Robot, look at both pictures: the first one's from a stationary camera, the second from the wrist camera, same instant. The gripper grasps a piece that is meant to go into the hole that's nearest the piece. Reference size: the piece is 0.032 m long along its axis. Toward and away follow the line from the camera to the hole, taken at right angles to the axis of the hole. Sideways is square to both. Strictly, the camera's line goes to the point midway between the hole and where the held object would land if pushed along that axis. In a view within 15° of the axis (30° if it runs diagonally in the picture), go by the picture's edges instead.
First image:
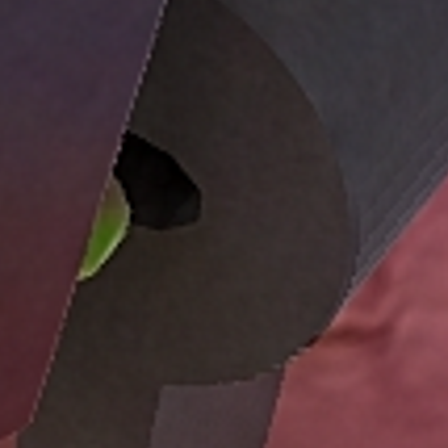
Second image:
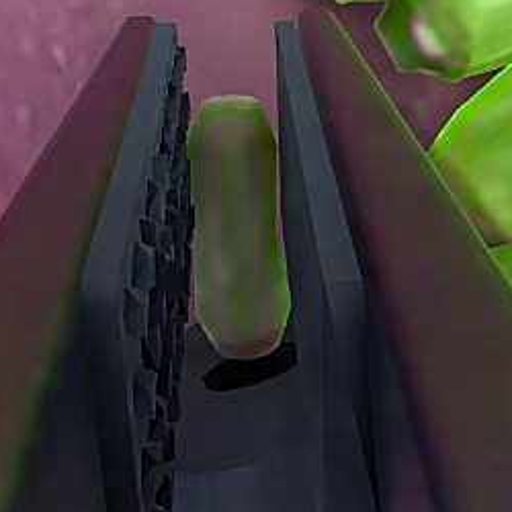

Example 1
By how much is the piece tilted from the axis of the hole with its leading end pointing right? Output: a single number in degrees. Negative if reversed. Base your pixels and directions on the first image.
16
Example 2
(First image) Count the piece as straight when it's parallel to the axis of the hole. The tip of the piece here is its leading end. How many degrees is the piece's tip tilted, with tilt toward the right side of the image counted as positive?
16°
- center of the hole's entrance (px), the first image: x=110, y=170
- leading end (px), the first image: x=85, y=196
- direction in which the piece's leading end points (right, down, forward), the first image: [0.72, -0.36, 0.60]
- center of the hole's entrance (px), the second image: x=253, y=365
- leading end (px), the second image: x=247, y=343
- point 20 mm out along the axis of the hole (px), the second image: x=196, y=219
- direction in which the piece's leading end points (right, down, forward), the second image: [0.13, 0.94, 0.31]
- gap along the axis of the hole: 2.9 mm
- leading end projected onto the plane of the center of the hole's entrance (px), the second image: x=255, y=363
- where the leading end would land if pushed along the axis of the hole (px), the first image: x=106, y=173
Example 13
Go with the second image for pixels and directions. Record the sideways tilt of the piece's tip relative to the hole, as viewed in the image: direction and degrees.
Left, 12°
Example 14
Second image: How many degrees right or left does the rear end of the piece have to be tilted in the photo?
12° left.
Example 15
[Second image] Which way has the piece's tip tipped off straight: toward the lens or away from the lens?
Away from the lens, by 11°.
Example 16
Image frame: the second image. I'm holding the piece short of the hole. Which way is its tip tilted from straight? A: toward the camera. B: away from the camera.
B
